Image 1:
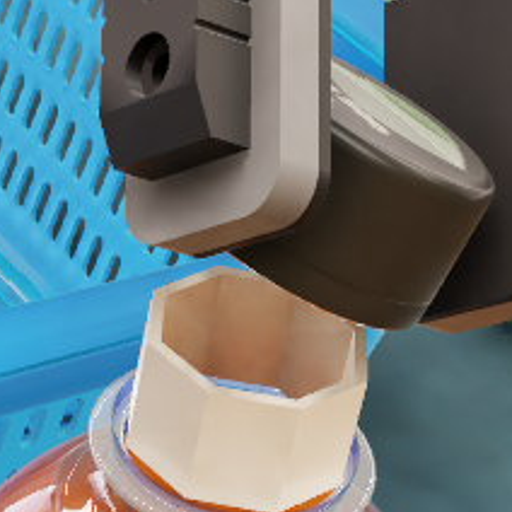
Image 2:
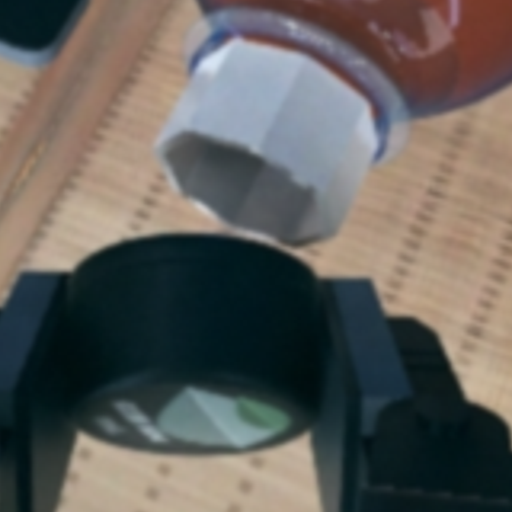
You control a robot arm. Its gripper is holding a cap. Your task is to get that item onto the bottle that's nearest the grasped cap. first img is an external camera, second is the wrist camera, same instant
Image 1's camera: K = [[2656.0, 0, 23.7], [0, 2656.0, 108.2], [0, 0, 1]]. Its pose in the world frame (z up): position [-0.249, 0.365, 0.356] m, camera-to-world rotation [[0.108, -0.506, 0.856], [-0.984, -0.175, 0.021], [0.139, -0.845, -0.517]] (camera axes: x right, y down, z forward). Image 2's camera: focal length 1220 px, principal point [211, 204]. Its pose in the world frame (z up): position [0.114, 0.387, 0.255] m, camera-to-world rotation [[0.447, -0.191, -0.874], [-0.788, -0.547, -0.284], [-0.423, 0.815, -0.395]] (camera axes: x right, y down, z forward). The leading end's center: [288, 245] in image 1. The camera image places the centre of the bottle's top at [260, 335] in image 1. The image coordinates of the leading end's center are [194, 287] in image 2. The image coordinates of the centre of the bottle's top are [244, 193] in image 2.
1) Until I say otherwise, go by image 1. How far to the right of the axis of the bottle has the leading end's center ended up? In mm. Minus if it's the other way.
0.7
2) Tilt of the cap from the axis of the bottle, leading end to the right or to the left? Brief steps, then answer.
Leading end at [288, 245]
10 mm back along its center line: [338, 165]
If it were straight, that would be at [306, 165]
The difference has a component of 30.9 px to the right
At about 9.88 px/mm, that's 30.9 / 9.88 = 3.1 mm
Its tail end leans asin(3.1 / 10) = 18° that way, so its leading end points to the left
Answer: Left
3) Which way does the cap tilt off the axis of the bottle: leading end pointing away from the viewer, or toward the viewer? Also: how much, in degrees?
Toward, 16°
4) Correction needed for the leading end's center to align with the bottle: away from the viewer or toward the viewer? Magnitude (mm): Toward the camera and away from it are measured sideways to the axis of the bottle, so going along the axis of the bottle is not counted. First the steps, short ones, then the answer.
Image 1: leading end at [288, 245], bottle at [260, 335]
Image 2: leading end at [194, 287], bottle at [244, 193]
Let g be the gap along the axis, d the offset away from image 1's camera, and s the offset to the right in image 1
s ≈ 0.7 mm
In image 1 it looks 9.7 mm out along the axis: 0.82 g + 0.57 d = 9.7
In image 2 it looks 13.0 mm out along the axis: 0.91 g - 0.38 d + 0.17 s = 13.0
Solving: g = 13.3 mm, d = -2.1 mm
Answer: Away, 2.1 mm
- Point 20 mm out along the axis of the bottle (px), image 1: [296, 179]
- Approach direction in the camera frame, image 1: [-0.14, 0.84, 0.52]
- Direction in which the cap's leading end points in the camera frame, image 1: [-0.48, 0.83, 0.28]
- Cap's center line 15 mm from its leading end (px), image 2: [192, 405]
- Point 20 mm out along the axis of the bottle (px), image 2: [174, 330]
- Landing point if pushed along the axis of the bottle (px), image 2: [239, 198]
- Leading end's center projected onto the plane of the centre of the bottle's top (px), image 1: [264, 347]
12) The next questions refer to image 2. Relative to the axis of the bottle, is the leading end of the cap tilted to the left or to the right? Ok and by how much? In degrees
Left, 23°
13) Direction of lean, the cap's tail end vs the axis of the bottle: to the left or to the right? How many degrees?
Right, 23°
